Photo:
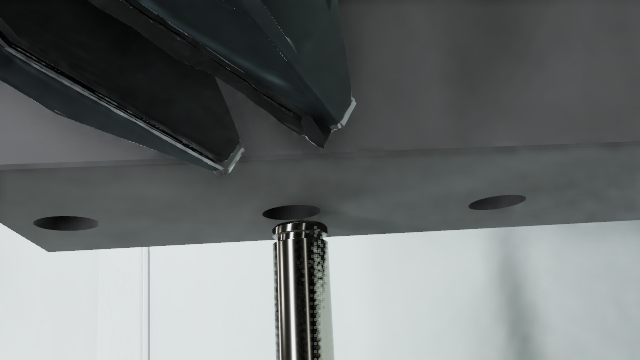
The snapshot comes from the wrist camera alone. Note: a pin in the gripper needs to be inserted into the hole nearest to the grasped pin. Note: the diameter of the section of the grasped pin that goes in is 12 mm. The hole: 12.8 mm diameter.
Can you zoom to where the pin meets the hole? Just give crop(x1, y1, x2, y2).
crop(190, 100, 450, 360)
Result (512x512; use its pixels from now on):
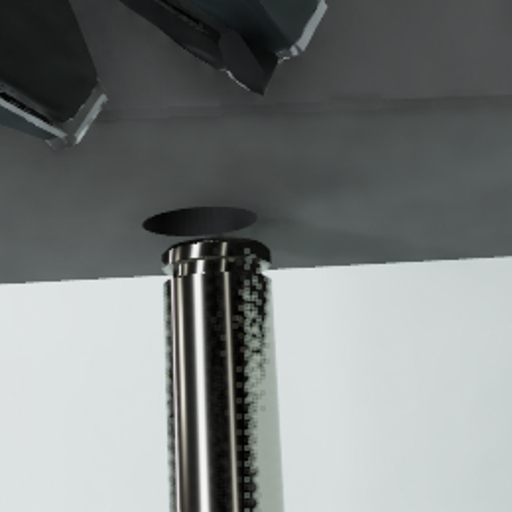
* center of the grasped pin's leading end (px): (216, 249)
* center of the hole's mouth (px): (200, 222)
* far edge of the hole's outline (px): (201, 235)
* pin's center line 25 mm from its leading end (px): (225, 482)
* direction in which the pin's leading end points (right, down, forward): [-0.05, -0.95, 0.30]
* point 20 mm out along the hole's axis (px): (212, 406)
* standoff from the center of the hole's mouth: 2.8 mm
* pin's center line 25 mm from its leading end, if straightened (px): (232, 482)
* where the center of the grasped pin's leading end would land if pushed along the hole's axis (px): (214, 224)

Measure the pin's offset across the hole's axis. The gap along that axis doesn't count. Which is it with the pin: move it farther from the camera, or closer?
Move it closer to the camera, 1.6 mm.

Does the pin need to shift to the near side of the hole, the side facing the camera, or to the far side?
near

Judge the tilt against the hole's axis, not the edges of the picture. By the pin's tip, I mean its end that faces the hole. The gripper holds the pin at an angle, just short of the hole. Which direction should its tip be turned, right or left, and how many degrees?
Left, 2 degrees
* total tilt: 2°
